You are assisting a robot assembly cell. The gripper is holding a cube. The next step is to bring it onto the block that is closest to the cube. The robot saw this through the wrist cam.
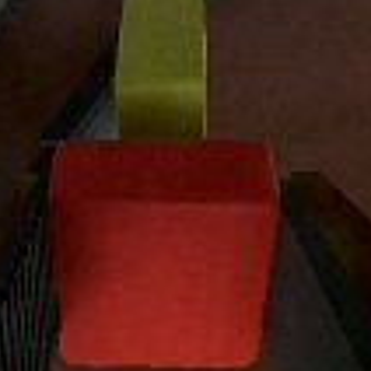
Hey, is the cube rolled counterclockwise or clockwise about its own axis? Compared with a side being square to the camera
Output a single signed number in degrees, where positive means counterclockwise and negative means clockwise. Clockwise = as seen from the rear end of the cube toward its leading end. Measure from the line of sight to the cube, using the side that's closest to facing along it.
-1.6
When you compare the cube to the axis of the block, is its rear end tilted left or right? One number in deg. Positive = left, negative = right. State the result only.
-0.6
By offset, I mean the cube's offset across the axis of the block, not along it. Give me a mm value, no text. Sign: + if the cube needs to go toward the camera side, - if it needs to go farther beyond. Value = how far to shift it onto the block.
3.4
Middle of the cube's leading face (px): [160, 227]
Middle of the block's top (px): [160, 172]
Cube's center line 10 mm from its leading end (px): [160, 270]
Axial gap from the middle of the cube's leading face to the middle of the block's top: 9.3 mm
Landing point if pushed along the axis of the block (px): [161, 191]
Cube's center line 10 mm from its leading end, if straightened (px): [160, 270]
